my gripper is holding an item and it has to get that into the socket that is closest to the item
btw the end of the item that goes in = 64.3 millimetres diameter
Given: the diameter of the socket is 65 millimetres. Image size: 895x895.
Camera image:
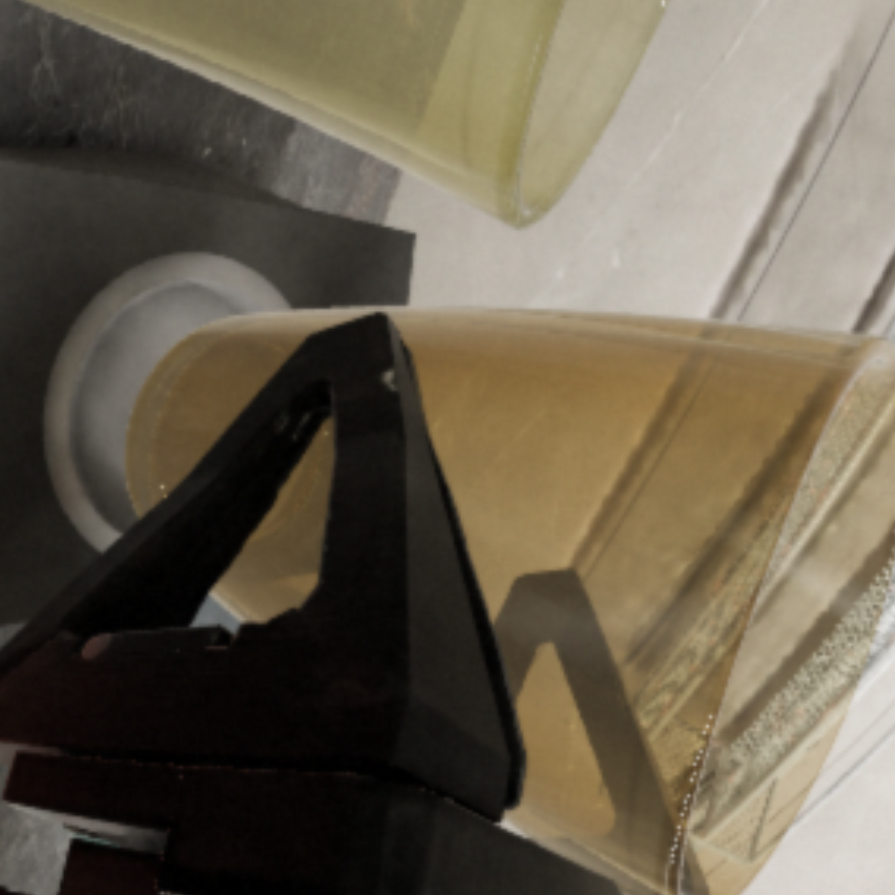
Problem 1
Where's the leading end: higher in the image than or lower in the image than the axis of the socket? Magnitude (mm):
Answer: 3.5 mm lower
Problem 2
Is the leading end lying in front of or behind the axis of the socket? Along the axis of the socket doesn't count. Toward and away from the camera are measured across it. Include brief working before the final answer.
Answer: Leading end at (234, 442), socket at (193, 416)
Gap along the axis ≈ 4.8 mm
Pushed straight in, it lands at (222, 439)
Its miss has a component of 34.7 px away from the viewer
Scale that way ≈ 3.38 px/mm
Offset = 34.7 / 3.38 = 10.3 mm
Final answer: Behind
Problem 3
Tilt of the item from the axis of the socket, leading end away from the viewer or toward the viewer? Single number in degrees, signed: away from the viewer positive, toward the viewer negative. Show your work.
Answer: Leading end at (234, 442)
50 mm back along its center line: (375, 493)
If it were straight, that would be at (382, 484)
The difference has a component of 4.2 px toward the viewer
At about 3.45 px/mm, that's 4.2 / 3.45 = 1.2 mm
Its rear end leans asin(1.2 / 50) = 1° that way, so its leading end points away from the viewer
Final answer: 1
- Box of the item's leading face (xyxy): [122, 317, 330, 562]
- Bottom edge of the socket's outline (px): (159, 548)
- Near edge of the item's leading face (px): (127, 414)
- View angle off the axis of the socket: 34°
